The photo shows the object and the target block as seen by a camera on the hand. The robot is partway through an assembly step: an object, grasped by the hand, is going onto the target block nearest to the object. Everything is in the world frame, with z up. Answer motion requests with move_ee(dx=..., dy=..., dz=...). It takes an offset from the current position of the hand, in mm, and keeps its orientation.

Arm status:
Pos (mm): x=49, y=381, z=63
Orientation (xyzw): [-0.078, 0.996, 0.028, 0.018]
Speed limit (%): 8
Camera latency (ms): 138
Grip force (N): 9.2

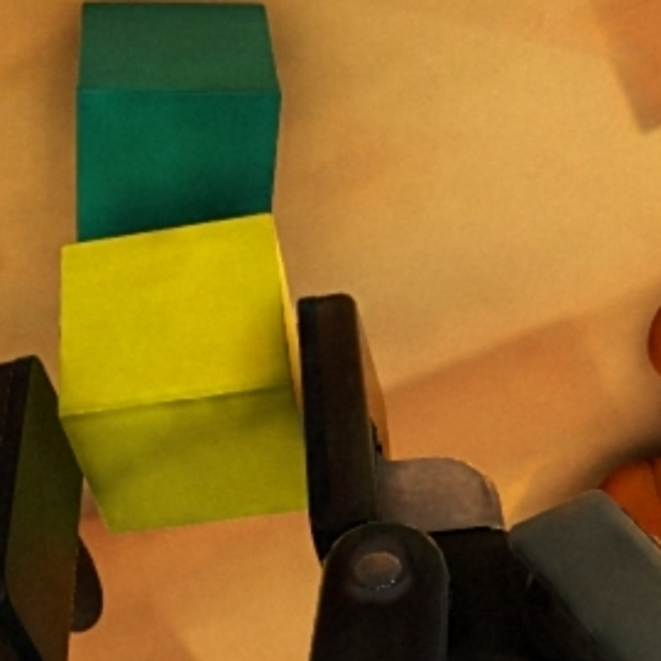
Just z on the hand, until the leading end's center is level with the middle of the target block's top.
move_ee(dx=0, dy=0, dz=-13)
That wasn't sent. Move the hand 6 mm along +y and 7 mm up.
move_ee(dx=0, dy=6, dz=7)
